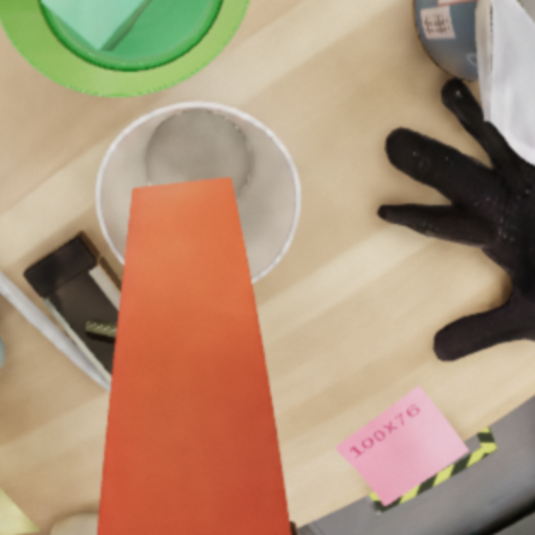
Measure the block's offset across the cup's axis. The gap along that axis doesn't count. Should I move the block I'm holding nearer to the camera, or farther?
I should move it nearer.

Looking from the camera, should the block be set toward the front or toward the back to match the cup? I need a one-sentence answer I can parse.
It should be set toward the front.

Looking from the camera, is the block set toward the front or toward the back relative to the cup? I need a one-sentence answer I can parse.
It is set toward the back.

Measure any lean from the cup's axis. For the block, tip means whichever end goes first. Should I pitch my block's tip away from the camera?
Yes.

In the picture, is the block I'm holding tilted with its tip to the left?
Yes

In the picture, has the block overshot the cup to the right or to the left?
It has overshot to the left.

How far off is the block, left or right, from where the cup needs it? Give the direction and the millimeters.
3.7 mm left

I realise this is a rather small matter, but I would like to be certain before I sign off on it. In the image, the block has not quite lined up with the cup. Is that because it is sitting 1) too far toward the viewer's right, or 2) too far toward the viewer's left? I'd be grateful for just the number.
2
